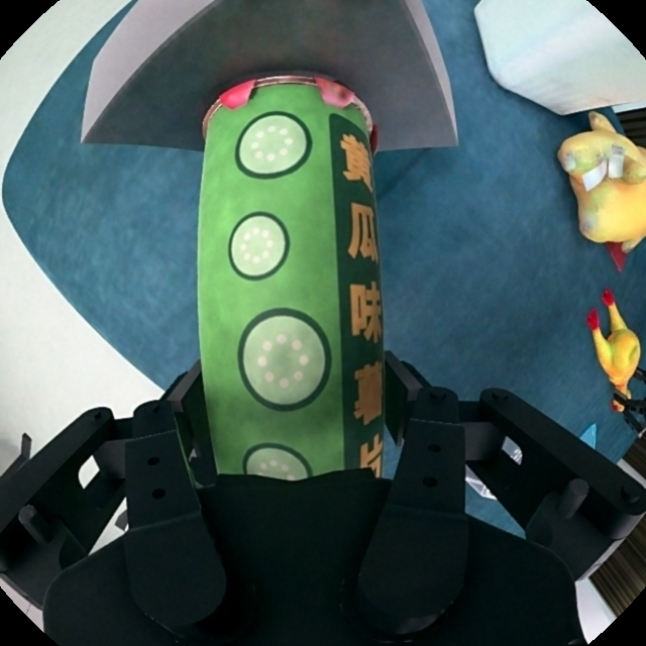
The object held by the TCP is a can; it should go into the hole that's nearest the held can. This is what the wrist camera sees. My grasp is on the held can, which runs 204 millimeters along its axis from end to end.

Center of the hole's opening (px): [279, 111]
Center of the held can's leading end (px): [289, 132]
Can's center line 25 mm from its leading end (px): [290, 184]
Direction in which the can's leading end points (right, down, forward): [-0.04, -1.00, -0.03]
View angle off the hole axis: 65°
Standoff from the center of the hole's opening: 11.9 mm
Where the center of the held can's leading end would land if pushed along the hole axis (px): [288, 107]
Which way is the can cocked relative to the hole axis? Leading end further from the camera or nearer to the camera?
Further
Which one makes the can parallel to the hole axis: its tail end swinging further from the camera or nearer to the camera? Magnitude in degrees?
15° further
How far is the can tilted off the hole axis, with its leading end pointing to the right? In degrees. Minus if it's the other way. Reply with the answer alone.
2
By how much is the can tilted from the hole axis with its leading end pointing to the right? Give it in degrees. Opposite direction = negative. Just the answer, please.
2
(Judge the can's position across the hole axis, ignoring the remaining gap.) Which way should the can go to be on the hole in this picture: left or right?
left
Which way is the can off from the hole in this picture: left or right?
right
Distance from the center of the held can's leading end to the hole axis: 5.2 mm
